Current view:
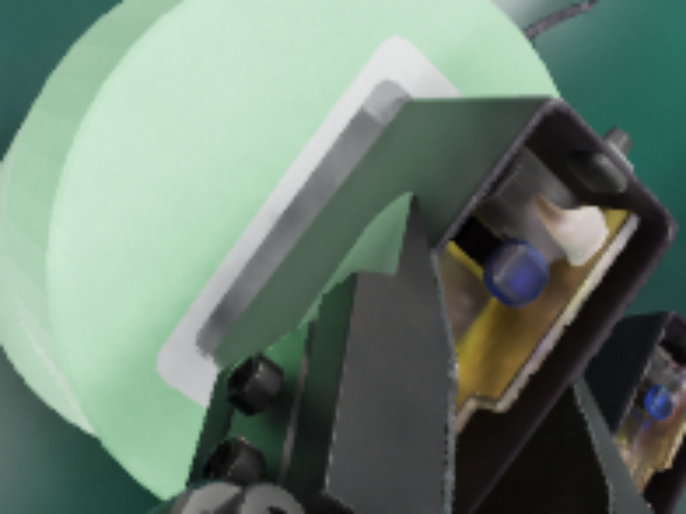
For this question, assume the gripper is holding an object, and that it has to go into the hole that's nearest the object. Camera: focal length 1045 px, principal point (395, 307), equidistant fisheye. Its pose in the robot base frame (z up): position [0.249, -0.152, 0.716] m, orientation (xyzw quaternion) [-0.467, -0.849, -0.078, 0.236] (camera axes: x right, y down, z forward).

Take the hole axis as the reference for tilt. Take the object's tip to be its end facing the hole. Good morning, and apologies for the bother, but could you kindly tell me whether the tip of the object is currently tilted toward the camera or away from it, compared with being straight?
Away
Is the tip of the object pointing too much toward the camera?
No
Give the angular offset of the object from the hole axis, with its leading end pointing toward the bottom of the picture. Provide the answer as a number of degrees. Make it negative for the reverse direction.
1
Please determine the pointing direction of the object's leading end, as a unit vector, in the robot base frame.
[-0.26, -0.08, -0.96]
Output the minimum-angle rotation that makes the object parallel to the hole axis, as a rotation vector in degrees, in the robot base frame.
[-9, -1, 2]
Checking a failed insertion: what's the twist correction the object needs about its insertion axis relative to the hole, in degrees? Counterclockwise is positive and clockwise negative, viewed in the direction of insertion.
2°
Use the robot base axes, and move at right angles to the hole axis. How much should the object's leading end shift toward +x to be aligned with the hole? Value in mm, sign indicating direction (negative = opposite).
-1.5
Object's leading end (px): (372, 275)
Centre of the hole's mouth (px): (350, 256)
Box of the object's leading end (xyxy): [202, 90, 526, 456]
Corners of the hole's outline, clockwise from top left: (386, 71), (495, 178), (318, 434), (187, 346)
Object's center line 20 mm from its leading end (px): (430, 297)
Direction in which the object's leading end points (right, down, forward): [-0.40, -0.17, 0.90]
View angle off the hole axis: 31°
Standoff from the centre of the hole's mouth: 9.4 mm
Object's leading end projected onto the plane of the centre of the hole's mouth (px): (342, 262)
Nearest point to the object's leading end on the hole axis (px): (381, 269)
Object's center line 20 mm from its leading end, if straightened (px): (447, 309)
